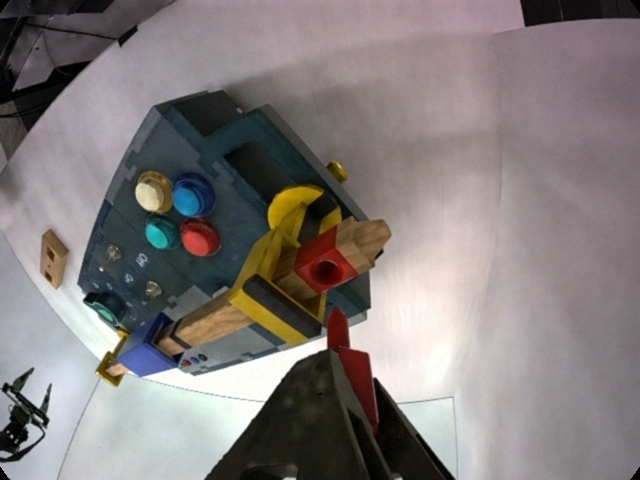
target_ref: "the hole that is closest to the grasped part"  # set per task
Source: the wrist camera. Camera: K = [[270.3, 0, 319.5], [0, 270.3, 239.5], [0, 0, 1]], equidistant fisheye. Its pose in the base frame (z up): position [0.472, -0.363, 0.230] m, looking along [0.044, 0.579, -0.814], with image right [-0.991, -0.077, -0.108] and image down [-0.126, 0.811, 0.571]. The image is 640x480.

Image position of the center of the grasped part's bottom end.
(336, 310)
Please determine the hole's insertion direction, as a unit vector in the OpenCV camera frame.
[0.11, -0.57, 0.81]
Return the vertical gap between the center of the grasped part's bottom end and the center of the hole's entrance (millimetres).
14 mm
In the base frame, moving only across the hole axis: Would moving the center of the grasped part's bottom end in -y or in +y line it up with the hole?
-y
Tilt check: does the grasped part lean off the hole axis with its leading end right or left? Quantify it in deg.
Left, 6°
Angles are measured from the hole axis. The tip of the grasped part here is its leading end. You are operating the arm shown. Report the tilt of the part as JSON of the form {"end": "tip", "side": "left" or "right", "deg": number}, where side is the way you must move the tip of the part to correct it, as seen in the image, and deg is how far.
{"end": "tip", "side": "right", "deg": 6}
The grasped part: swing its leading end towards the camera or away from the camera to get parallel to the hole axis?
Towards
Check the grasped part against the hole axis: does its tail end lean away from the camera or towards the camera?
Towards
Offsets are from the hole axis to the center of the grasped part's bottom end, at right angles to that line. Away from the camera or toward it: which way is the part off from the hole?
away
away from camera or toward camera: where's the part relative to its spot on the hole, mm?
away from camera, 3 mm
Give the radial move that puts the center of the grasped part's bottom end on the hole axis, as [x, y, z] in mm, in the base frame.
[5.3, -3.3, 0.0]
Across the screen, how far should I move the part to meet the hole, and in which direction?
5 mm to the left
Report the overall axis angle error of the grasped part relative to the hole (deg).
8°
